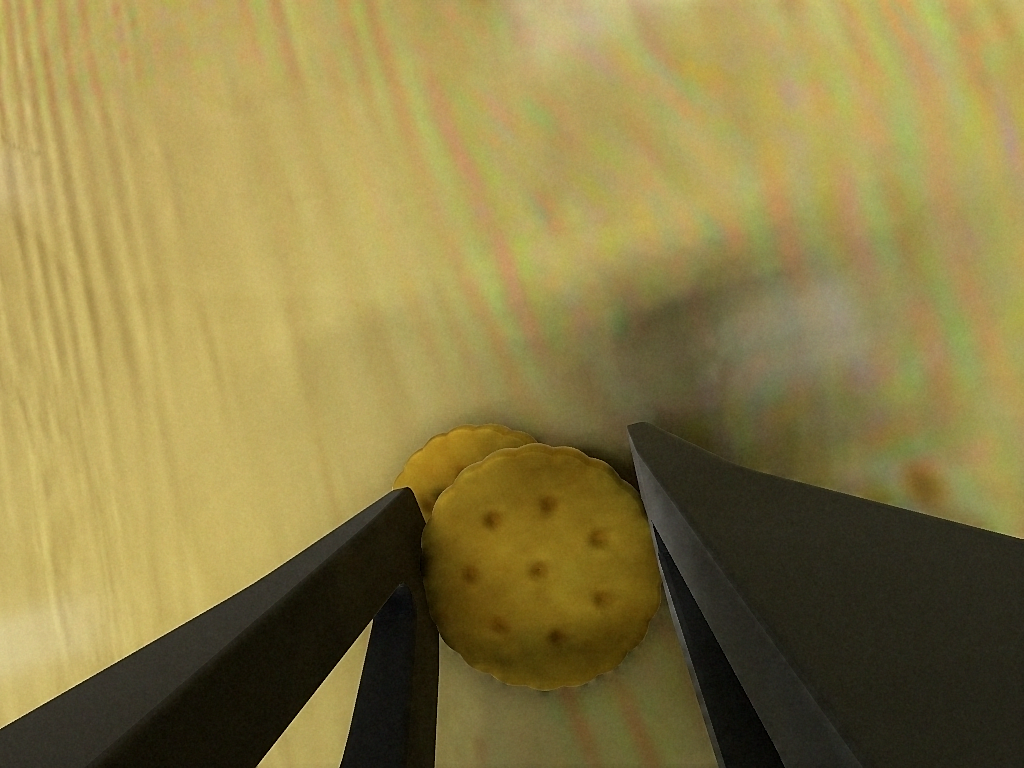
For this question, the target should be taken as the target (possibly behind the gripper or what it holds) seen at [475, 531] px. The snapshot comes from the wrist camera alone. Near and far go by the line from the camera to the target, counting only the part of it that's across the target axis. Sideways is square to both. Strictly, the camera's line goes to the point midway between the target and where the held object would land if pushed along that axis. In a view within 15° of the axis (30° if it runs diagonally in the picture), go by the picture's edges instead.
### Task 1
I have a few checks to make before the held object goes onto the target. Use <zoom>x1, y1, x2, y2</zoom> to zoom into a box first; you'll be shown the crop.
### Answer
<zoom>260, 208, 820, 768</zoom>
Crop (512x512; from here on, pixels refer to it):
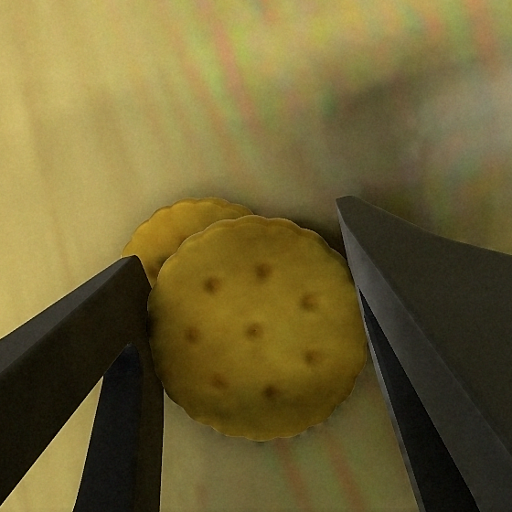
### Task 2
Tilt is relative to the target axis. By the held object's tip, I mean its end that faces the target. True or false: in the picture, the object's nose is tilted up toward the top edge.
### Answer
True
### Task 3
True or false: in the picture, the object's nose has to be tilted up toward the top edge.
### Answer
False
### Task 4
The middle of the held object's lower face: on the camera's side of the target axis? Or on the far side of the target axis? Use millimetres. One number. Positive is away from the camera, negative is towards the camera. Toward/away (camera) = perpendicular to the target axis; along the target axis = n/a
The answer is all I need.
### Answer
-9.4
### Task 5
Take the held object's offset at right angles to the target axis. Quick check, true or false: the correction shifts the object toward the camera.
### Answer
False
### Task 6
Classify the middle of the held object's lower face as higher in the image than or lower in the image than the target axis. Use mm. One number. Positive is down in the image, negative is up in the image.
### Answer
8.5
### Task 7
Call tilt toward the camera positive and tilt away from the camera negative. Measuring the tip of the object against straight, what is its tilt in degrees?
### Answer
-10°
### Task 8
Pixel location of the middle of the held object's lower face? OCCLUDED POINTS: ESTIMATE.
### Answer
(256, 320)
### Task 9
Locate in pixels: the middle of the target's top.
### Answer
(196, 295)
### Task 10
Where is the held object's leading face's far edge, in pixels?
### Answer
(167, 375)
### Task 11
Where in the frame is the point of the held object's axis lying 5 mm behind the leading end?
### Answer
(255, 330)
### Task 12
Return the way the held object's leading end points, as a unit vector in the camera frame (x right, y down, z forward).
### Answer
[0.09, -0.03, 1.00]
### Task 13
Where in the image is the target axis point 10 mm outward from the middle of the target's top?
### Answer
(172, 306)
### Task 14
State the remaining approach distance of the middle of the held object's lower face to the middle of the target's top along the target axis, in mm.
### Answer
4.7 mm
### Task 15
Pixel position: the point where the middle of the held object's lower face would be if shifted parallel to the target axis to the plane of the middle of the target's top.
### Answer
(265, 315)
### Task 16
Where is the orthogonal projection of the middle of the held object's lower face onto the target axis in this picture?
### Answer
(186, 300)
